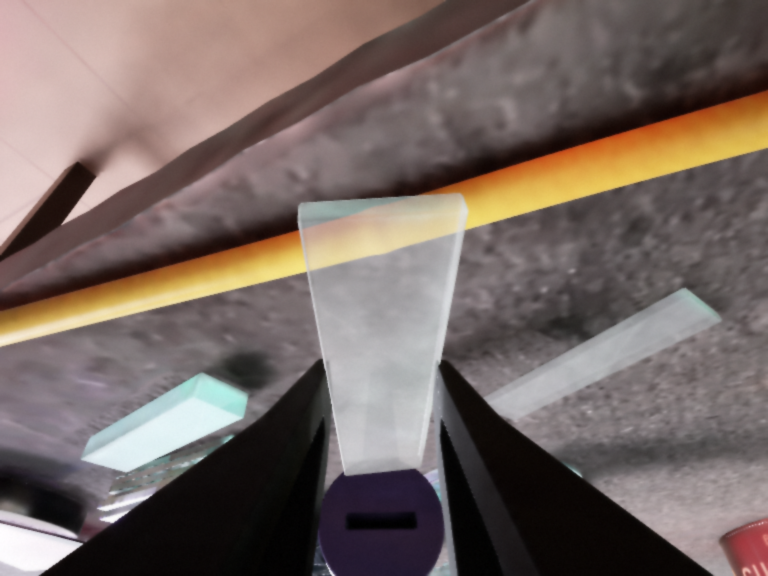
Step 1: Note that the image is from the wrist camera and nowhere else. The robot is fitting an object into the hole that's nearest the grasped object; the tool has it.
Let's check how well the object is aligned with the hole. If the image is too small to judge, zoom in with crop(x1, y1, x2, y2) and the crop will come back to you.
crop(200, 256, 520, 576)
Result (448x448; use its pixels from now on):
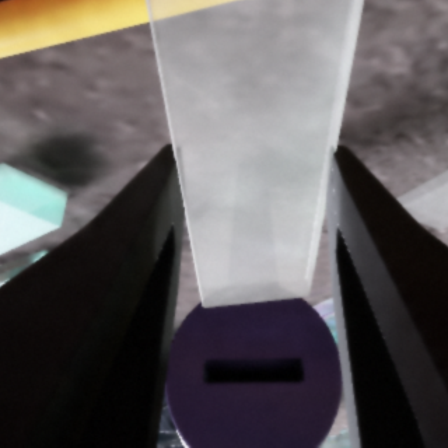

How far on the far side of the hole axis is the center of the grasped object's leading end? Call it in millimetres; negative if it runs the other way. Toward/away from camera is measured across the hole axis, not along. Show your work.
Leading end at (255, 293), hole at (253, 370)
Gap along the axis ≈ 34.3 mm
Pushed straight in, it lands at (254, 335)
Its miss has a component of 35.4 px farther from the camera
Scale that way ≈ 3.62 px/mm
Offset = 35.4 / 3.62 = 9.8 mm
So: 9.8

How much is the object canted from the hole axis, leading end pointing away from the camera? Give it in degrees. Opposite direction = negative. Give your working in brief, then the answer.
If it were straight, the object would be seen about 20° from end-on
It's seen about 20° from end-on
Its back end leans 20 - 20 = 0°
So: 0

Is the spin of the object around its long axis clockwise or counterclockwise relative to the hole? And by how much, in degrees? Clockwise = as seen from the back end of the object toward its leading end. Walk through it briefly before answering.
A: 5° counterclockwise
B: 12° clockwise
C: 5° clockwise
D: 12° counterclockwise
Across its leading end, its midline runs from (202, 298) to (308, 287)
Matched to the hole, that would run from (202, 294) to (308, 292)
So it's rolled about 5° counterclockwise
So: A

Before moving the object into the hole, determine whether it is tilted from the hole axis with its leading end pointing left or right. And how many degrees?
0°
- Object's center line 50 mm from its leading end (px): (255, 203)
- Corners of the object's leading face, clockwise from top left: (201, 289), (306, 278), (309, 297), (202, 308)
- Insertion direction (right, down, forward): [-0.01, 0.67, 0.74]
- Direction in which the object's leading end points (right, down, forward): [0.00, 0.66, 0.75]
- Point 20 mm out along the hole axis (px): (253, 349)
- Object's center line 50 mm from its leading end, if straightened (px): (256, 201)
